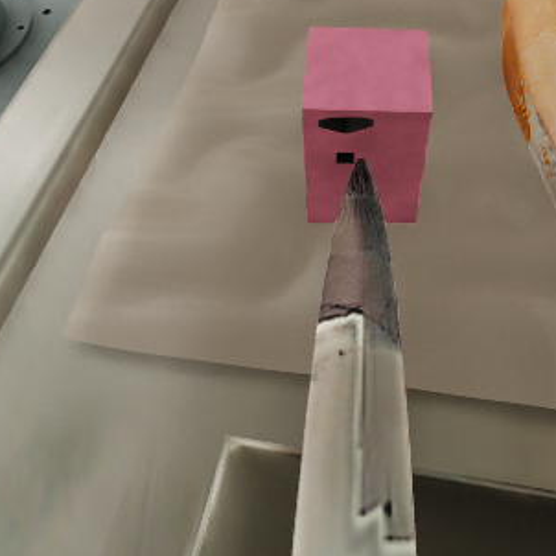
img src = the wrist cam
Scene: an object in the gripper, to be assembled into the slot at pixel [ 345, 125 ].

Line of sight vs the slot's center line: 51°
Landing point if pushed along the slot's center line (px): (362, 140)
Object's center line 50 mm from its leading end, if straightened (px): (358, 333)
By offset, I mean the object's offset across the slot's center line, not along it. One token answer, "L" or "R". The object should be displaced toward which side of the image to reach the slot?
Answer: L
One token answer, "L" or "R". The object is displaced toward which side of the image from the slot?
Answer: R
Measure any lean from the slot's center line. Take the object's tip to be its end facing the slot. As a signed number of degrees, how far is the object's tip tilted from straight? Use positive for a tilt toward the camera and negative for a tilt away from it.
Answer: -21°
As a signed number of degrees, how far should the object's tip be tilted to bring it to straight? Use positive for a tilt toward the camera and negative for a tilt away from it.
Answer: +21°
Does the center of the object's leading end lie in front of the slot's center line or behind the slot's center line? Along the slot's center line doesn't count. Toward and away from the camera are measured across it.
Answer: Behind
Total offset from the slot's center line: 8.1 mm
